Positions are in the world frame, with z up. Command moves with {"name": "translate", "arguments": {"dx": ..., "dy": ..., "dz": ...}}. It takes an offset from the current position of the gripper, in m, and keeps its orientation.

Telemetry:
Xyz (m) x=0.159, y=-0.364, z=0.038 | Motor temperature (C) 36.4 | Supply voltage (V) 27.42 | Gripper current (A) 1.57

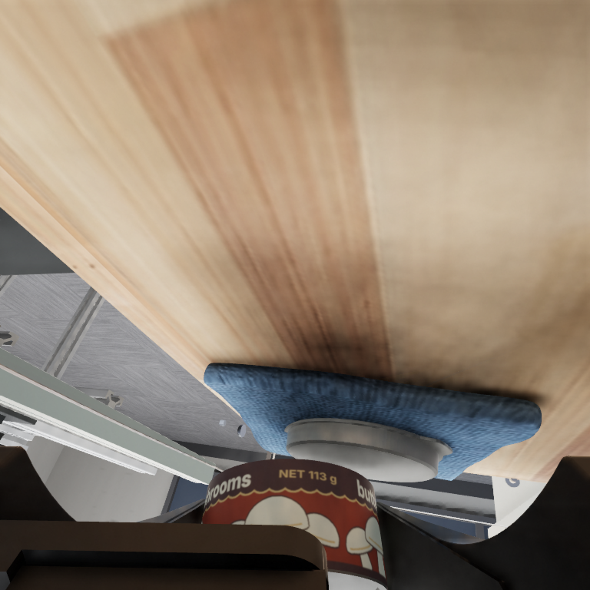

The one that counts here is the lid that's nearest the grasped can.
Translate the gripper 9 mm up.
{"name": "translate", "arguments": {"dx": 0.000, "dy": 0.000, "dz": 0.009}}
